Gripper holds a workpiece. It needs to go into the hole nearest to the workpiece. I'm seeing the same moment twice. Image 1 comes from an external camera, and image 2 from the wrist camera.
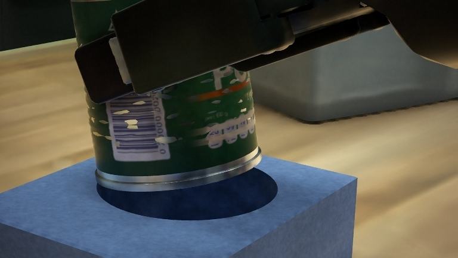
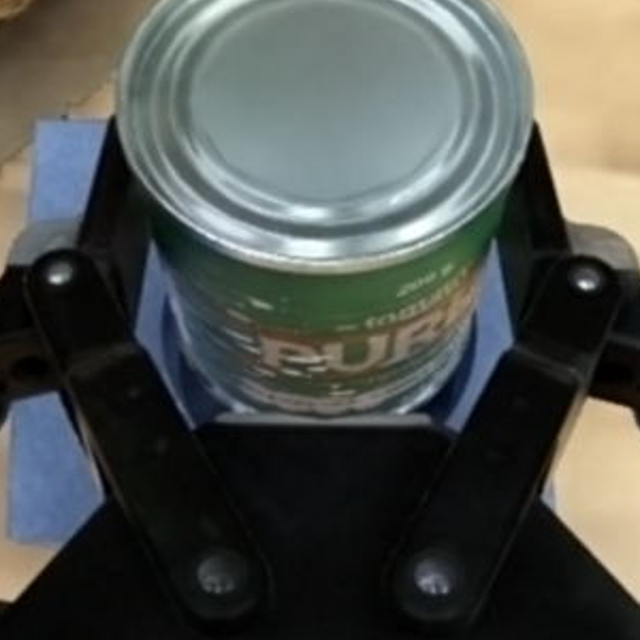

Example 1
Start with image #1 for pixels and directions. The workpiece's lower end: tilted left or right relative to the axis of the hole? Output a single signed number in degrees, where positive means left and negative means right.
-8
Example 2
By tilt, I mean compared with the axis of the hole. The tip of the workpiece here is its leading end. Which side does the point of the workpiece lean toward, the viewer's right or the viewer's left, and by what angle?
The viewer's right, 8°
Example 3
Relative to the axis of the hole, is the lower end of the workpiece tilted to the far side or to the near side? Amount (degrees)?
near side, 5°
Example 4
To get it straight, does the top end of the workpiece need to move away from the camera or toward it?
Toward
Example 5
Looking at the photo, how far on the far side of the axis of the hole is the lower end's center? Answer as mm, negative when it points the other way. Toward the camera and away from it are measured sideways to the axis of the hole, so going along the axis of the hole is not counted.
3.5
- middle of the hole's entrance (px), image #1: (187, 185)
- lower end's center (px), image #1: (179, 167)
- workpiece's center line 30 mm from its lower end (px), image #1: (169, 94)
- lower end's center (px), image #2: (322, 295)
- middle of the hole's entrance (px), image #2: (319, 324)
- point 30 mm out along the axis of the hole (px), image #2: (321, 284)
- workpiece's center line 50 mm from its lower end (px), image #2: (324, 169)
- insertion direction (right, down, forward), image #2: [-0.05, 0.35, 0.93]
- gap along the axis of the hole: 6.5 mm
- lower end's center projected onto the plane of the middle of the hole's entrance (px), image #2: (322, 304)
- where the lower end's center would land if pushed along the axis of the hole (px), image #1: (178, 182)
